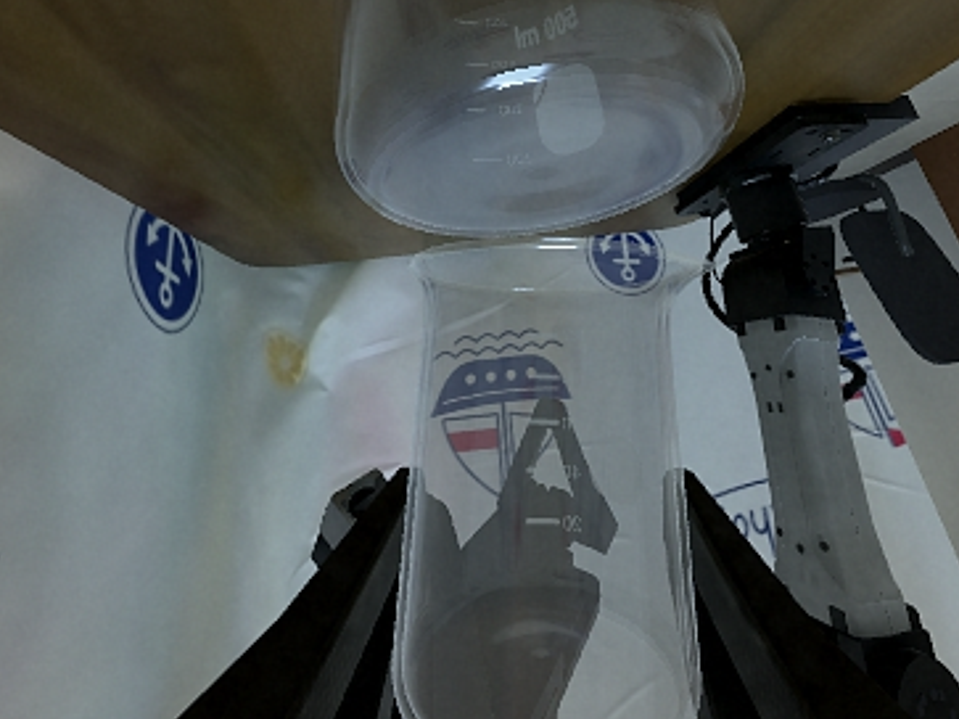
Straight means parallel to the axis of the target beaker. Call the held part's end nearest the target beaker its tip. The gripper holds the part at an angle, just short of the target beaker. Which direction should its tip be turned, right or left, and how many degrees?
Left, 10 degrees
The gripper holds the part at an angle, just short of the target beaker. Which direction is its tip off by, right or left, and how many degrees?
Right, 10 degrees
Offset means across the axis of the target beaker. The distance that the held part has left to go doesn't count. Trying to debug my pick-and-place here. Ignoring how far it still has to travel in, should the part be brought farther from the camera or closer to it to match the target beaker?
Closer
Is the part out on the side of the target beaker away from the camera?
Yes
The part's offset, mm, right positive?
-1.7 mm
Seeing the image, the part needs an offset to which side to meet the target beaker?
The right
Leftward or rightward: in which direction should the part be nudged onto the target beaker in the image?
Rightward
